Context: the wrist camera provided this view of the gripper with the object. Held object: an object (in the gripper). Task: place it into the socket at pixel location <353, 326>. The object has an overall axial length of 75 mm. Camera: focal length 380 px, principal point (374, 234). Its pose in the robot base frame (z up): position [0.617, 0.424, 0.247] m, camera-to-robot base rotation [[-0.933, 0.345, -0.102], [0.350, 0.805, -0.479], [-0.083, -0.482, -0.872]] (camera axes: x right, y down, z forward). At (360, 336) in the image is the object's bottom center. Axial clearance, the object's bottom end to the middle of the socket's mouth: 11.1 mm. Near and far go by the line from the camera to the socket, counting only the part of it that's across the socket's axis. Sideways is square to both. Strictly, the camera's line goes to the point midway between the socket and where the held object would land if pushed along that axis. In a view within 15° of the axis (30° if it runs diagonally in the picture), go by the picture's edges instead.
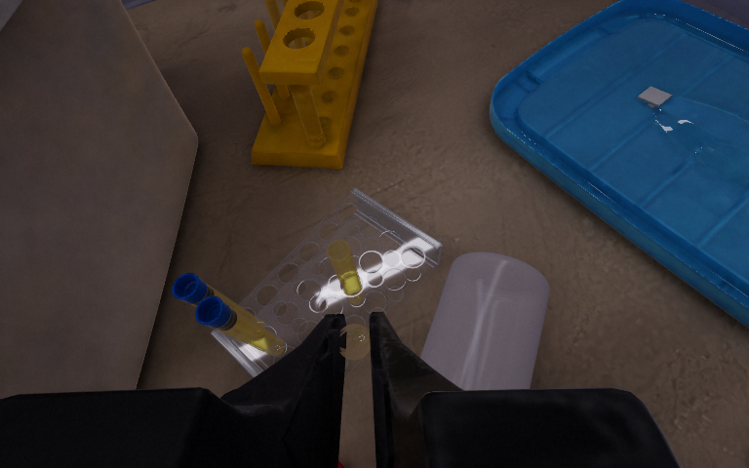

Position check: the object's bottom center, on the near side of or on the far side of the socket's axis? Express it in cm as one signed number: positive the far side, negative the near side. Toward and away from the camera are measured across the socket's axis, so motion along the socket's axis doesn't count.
-1.01
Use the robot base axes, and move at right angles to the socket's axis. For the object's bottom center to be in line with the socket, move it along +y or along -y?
-y
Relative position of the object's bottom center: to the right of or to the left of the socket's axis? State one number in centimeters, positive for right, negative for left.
0.12
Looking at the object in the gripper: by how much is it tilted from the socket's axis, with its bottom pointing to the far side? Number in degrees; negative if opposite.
16
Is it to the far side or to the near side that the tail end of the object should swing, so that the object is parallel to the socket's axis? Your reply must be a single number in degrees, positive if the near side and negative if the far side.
-16
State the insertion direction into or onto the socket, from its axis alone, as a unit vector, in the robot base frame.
[0.00, 0.00, -1.00]
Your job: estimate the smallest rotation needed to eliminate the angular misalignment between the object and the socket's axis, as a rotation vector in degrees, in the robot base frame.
[16, -1, 0]
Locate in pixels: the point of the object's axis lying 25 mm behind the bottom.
(359, 338)
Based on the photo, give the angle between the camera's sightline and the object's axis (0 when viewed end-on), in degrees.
2
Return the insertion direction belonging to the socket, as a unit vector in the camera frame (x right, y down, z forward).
[0.08, 0.48, 0.87]
